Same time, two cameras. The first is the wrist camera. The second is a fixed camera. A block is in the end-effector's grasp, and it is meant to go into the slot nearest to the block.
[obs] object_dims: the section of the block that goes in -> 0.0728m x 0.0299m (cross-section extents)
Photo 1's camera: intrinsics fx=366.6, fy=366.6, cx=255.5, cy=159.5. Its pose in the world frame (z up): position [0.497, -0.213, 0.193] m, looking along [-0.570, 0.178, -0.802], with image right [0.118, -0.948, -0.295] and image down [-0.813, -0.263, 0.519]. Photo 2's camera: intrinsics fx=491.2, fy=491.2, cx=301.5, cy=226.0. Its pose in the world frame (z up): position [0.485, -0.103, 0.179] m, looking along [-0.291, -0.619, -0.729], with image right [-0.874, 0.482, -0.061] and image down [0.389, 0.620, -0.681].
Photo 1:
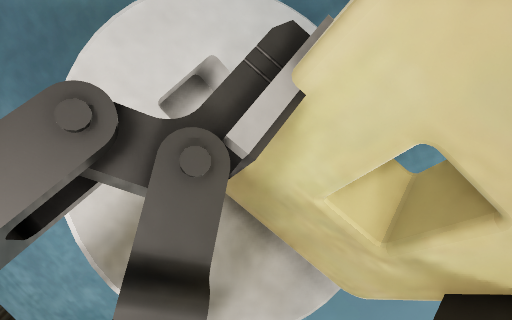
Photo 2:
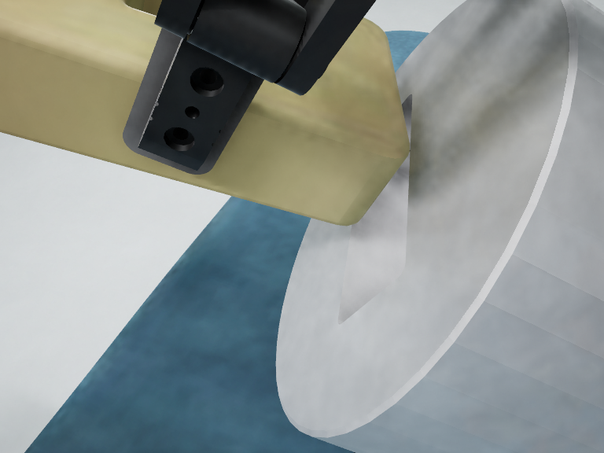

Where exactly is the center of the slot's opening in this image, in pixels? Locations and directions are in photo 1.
(253, 149)
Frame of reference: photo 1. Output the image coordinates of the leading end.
(297, 207)
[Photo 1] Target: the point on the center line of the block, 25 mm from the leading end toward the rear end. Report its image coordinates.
(335, 192)
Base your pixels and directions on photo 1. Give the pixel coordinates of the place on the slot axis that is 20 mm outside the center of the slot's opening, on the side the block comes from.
(279, 139)
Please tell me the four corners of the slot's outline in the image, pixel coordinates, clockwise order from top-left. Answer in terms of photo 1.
(154, 102), (212, 52), (333, 188), (292, 245)
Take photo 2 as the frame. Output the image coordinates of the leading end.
(377, 122)
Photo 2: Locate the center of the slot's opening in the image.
(378, 198)
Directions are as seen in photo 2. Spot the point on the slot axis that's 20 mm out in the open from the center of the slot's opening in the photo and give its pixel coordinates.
(318, 167)
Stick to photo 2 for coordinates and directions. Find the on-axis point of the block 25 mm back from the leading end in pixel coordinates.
(304, 96)
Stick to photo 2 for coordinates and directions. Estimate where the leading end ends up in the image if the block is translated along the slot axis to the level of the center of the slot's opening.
(393, 131)
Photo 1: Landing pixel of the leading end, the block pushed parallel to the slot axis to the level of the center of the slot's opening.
(288, 207)
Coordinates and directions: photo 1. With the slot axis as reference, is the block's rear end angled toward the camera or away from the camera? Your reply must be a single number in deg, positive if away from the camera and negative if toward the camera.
-1
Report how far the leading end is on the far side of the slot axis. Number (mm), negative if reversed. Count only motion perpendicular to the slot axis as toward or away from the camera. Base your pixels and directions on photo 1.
10.3
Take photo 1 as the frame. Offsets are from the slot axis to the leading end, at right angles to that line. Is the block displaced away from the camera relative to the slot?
Yes
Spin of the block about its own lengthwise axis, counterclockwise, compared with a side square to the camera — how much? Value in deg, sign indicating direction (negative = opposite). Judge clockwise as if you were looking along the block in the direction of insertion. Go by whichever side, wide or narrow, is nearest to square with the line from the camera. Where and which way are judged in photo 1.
33
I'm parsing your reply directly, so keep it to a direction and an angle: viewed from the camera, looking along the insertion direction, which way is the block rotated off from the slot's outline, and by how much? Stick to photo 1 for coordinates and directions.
counterclockwise 3°
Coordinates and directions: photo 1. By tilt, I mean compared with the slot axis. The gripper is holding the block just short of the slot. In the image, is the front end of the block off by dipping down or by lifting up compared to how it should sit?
down
